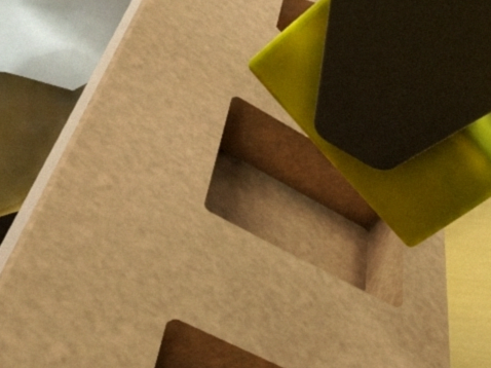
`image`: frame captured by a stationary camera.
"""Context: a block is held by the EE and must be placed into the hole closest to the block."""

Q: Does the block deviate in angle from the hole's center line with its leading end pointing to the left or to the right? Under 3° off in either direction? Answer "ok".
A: Left
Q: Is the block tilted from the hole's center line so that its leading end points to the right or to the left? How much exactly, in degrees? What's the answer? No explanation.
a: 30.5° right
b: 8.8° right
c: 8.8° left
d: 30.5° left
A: c
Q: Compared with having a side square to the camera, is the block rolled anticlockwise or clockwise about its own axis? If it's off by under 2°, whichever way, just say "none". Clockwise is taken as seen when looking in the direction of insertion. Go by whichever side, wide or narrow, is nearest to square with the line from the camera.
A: Anticlockwise
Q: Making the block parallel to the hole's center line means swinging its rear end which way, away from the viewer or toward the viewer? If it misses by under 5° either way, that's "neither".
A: neither
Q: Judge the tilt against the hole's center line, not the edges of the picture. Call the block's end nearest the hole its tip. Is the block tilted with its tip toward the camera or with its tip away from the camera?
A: It's tilted 2.5° with its tip away from the camera.
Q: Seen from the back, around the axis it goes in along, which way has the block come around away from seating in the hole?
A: Clockwise
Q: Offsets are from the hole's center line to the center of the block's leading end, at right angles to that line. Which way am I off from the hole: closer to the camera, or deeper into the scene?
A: Closer to the camera.
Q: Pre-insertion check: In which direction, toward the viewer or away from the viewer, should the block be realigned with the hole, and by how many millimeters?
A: Away from the viewer, 5.4 mm
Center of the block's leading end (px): (363,121)
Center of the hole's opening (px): (315,198)
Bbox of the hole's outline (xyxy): [200, 93, 403, 311]
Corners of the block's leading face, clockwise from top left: (239,64), (324,7), (462,166), (408,253)
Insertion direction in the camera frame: [-0.63, 0.64, 0.45]
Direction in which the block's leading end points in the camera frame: [-0.72, 0.51, 0.46]
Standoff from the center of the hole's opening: 18.8 mm
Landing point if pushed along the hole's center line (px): (291,206)
